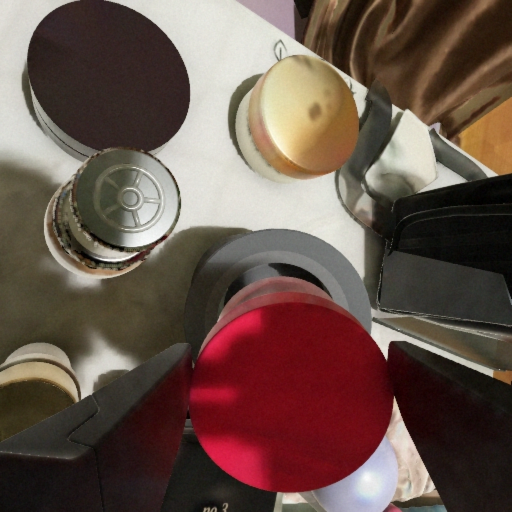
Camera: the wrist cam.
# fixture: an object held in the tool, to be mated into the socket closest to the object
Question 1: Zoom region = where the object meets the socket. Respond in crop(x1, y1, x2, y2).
crop(160, 190, 390, 420)
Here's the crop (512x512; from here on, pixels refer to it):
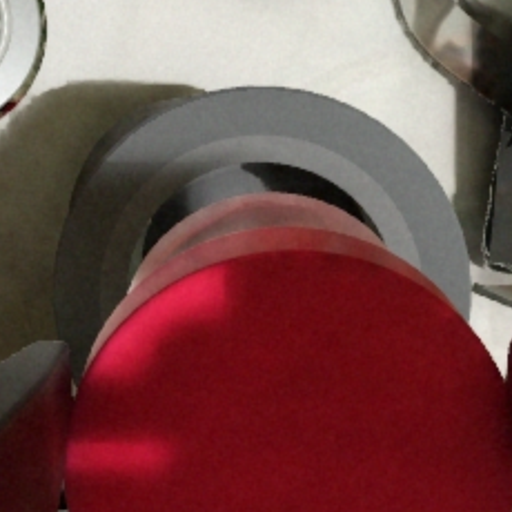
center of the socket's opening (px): [260, 296]
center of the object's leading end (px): [268, 332]
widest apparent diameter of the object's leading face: 292 px
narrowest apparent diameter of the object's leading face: 274 px
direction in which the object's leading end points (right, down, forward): [0.00, -0.17, 0.99]
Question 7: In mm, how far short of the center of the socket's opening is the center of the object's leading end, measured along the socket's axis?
Hard to tell when looking along the axis: probably 10 to 28 mm. A side view would help.
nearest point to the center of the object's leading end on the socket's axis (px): [264, 332]
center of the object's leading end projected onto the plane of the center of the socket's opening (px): [264, 296]
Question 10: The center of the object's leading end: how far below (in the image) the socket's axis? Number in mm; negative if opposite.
0.1
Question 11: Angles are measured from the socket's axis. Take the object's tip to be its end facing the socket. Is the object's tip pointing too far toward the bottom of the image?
No
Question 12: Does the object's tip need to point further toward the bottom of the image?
Yes
